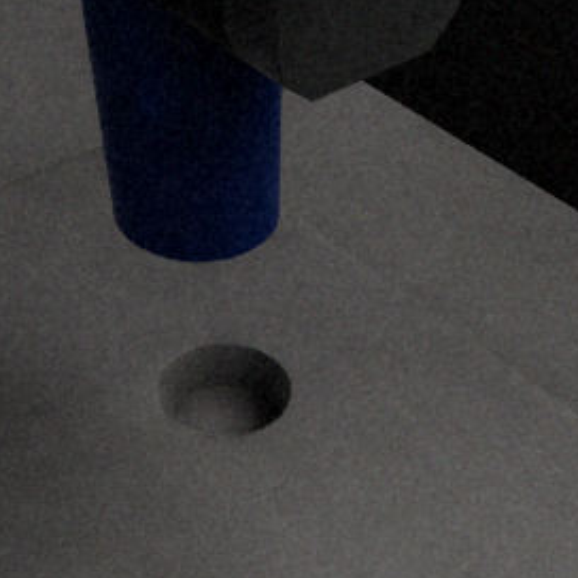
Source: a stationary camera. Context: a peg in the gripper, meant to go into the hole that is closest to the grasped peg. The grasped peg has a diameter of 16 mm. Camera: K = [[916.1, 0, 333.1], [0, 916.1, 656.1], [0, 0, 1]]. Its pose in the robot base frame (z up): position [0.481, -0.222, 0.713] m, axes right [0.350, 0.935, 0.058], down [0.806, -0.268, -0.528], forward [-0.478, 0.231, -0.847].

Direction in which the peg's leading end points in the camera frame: [-0.06, 0.52, 0.85]
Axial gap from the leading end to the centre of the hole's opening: 29 mm
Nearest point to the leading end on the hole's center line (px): (211, 165)
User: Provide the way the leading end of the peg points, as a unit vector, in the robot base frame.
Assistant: [-0.01, 0.00, -1.00]
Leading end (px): (197, 214)
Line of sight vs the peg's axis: 57°
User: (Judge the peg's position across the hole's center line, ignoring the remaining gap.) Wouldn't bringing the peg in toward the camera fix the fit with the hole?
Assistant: No
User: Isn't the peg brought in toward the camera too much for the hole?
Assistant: Yes
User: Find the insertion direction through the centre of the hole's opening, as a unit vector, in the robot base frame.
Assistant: [0.00, 0.00, -1.00]
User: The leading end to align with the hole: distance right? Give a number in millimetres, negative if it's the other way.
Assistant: +2
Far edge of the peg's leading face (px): (194, 166)
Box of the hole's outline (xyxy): [156, 343, 290, 435]
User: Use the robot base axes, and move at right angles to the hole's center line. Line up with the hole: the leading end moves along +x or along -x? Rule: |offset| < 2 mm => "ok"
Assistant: -x
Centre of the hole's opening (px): (223, 387)
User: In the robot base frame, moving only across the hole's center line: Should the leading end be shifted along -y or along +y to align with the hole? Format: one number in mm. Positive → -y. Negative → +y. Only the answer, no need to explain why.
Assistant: -4
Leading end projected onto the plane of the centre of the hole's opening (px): (213, 434)
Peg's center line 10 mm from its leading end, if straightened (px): (189, 108)
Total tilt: 1°
